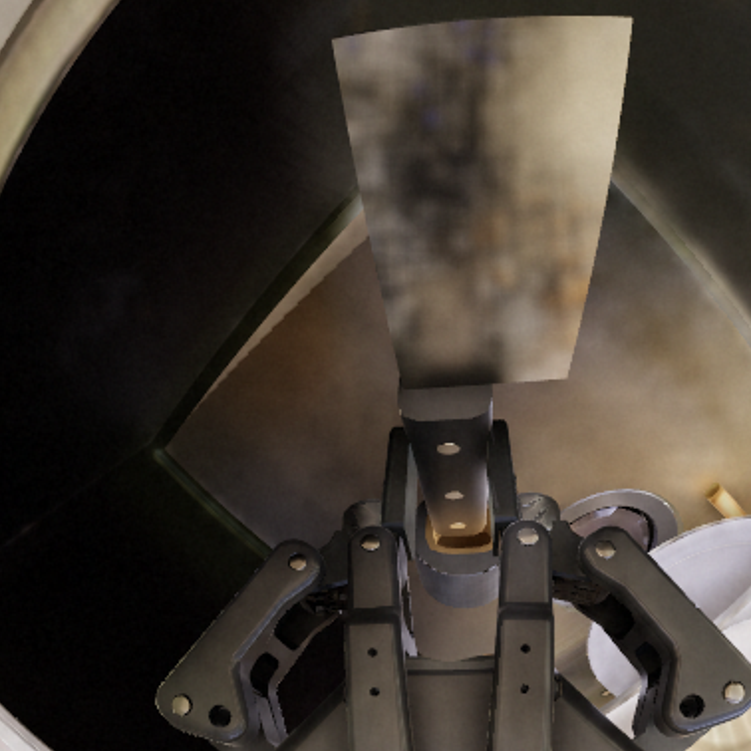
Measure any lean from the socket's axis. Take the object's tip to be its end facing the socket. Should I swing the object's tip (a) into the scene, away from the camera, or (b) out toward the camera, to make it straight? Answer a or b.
b

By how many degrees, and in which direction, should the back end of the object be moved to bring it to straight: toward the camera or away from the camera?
14°, away from the camera

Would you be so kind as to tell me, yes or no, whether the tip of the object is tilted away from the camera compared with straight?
Yes

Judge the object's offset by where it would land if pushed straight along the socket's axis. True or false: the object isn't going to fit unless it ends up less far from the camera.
True

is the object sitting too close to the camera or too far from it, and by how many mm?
too far from the camera, 4 mm

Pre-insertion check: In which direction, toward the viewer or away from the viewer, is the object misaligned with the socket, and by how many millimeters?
Away from the viewer, 4 mm

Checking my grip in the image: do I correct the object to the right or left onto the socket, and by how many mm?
Right, 2 mm

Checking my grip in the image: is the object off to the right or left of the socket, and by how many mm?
Left, 2 mm
